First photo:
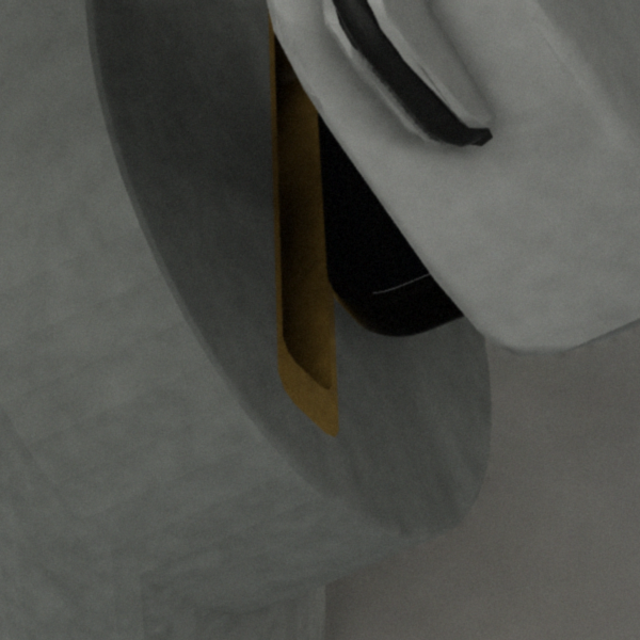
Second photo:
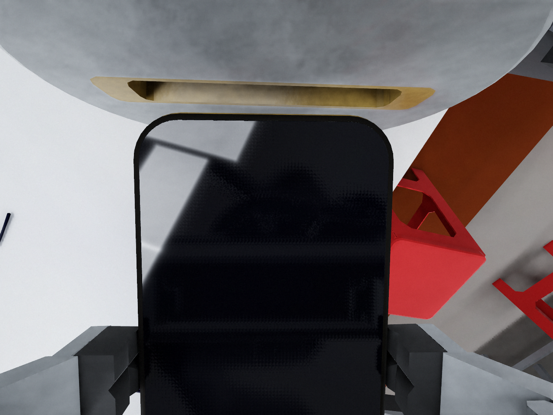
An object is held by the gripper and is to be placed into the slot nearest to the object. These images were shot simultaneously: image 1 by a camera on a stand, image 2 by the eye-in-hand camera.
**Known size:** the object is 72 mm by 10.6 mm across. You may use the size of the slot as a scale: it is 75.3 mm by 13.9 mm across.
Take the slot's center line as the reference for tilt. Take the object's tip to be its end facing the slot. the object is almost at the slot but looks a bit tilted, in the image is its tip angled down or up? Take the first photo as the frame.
its tip is angled up.
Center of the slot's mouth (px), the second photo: [267, 95]
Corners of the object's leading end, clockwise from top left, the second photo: [156, 109], [372, 113], [360, 121], [169, 118]
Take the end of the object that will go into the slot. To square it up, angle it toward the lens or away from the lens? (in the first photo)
Away from the lens
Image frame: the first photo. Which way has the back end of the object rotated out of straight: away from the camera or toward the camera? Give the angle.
Away from the camera, 2°
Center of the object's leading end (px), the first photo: [330, 178]
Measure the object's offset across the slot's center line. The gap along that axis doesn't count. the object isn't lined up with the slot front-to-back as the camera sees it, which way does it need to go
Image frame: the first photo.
back, away from the camera
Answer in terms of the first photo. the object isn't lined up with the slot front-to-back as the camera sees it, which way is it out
forward, toward the camera
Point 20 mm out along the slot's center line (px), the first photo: [405, 148]
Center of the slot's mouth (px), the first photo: [301, 197]
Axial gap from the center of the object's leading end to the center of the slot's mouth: 6 mm
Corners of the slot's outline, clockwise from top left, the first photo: [273, 8], [319, 55], [332, 397], [283, 350]
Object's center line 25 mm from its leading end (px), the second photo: [265, 204]
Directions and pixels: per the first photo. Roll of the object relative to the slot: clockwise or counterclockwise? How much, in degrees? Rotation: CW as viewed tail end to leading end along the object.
1° counterclockwise
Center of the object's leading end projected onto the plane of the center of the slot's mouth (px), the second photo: [265, 93]
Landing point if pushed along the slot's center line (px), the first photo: [296, 193]
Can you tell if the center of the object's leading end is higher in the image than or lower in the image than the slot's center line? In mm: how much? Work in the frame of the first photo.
1 mm higher
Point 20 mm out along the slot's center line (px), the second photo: [266, 164]
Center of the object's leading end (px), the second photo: [265, 116]
